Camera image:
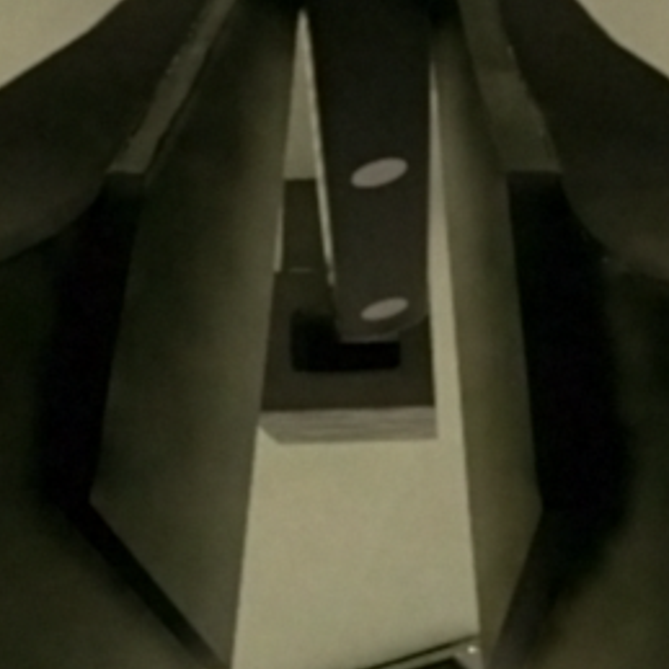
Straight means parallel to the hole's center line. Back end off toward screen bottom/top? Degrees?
Toward screen top, 9.7°
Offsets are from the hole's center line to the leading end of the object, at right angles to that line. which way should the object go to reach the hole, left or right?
left
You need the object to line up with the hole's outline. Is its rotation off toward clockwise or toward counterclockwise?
It's off toward counterclockwise.
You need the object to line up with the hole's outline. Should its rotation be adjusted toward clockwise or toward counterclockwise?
It should be adjusted toward clockwise.
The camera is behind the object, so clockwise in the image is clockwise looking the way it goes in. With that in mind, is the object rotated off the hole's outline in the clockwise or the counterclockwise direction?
It's rotated off in the counterclockwise direction.
